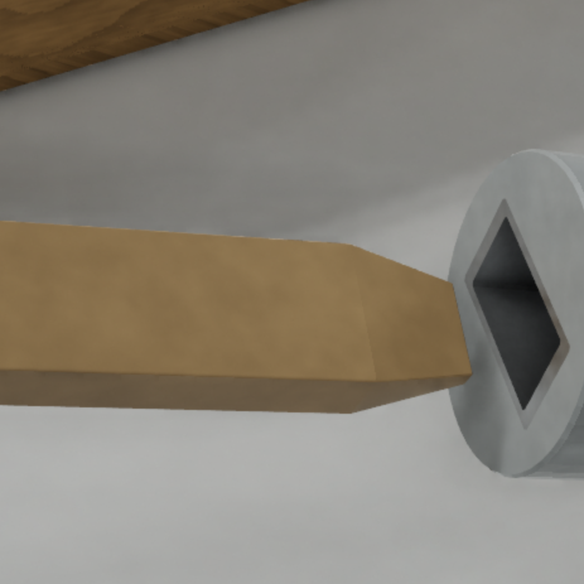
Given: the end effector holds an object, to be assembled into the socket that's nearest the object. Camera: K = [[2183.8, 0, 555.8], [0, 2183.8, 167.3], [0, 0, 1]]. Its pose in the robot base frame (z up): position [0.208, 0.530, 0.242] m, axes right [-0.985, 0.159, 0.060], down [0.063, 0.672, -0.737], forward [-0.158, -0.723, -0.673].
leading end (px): (459, 332)
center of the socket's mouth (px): (514, 311)
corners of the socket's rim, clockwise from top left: (506, 214), (561, 341), (523, 412), (471, 284)
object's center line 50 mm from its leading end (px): (37, 313)
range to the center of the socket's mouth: 25.6 cm
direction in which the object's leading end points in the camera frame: [0.87, 0.08, 0.49]
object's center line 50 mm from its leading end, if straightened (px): (36, 302)
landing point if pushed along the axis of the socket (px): (502, 335)
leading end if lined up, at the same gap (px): (471, 308)
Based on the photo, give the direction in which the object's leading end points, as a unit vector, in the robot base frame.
[-0.93, -0.16, -0.33]
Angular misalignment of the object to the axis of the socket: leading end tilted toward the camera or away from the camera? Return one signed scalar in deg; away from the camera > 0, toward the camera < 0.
0.7
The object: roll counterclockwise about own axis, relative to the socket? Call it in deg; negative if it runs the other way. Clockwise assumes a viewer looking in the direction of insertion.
-15.7
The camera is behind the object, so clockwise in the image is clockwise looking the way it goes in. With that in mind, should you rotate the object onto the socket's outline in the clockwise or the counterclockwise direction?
Rotate it in the counterclockwise direction.
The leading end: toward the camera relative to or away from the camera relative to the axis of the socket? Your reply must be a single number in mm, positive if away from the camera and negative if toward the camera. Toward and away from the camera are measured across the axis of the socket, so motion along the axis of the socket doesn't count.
2.6
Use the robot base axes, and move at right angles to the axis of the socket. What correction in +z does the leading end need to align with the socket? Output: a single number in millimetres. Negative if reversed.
3.7
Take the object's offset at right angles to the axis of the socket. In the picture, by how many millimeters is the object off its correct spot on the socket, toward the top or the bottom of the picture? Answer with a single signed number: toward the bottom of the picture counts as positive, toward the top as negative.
+2.9 mm
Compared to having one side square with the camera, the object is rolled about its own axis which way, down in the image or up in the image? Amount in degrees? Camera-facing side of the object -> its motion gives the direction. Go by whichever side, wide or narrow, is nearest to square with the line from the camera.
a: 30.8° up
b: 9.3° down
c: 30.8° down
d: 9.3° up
a
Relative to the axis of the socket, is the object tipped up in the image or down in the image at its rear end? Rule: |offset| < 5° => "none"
none
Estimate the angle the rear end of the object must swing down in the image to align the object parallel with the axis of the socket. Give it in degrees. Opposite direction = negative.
-1.3
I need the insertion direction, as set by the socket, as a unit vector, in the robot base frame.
[-0.93, -0.14, -0.34]
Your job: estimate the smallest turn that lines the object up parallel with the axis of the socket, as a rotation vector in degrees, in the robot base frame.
[1, 0, -1]
